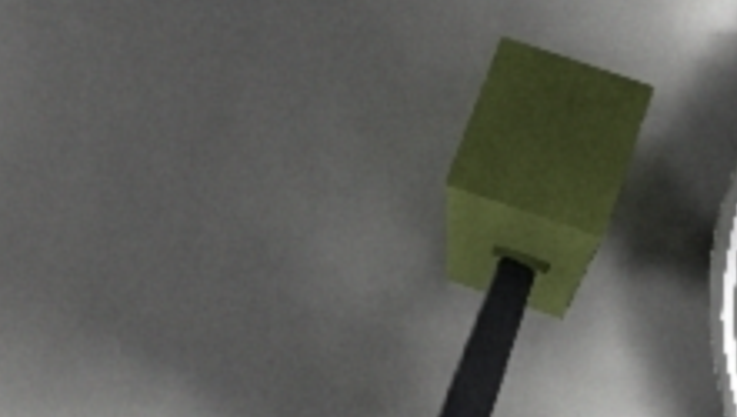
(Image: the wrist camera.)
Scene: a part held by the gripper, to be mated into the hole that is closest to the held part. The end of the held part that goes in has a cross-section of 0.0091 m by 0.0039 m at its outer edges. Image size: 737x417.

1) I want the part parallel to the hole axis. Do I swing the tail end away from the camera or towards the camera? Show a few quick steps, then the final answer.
If it were straight, the part would be seen about 70° from end-on
It's seen about 64° from end-on
Its tail end leans 70 - 64 = 6° towards the camera, so its leading end points away from the camera
Answer: away
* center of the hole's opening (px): (520, 259)
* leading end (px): (519, 262)
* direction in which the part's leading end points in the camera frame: [0.32, -0.90, 0.30]
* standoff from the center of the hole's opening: 0.9 mm
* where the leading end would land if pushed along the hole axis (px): (520, 259)
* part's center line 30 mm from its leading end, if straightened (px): (473, 389)
